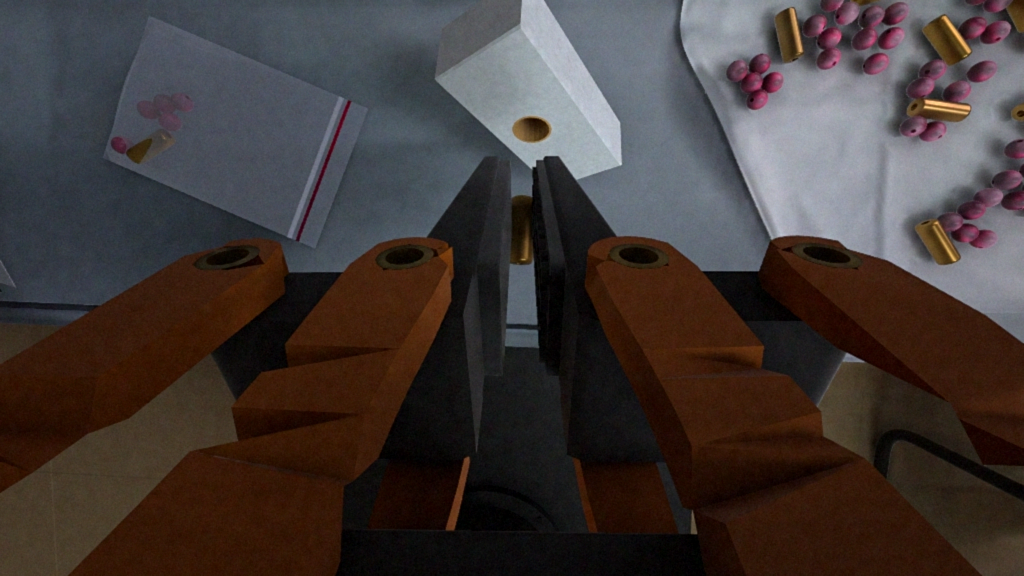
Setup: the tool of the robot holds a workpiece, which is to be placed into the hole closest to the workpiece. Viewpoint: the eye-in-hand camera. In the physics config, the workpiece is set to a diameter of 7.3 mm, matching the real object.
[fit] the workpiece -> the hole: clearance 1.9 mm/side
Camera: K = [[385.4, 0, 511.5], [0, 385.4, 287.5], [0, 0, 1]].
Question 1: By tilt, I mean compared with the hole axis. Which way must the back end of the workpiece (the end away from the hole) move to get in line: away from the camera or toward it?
Toward it
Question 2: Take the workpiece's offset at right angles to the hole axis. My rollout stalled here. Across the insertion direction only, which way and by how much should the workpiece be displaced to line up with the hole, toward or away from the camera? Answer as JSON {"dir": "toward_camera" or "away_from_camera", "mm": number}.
{"dir": "away_from_camera", "mm": 2.9}
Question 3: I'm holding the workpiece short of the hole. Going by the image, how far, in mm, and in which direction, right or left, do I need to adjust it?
1.7 mm, right
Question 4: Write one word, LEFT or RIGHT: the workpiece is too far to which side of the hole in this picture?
LEFT
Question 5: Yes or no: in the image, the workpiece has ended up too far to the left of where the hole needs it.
Yes
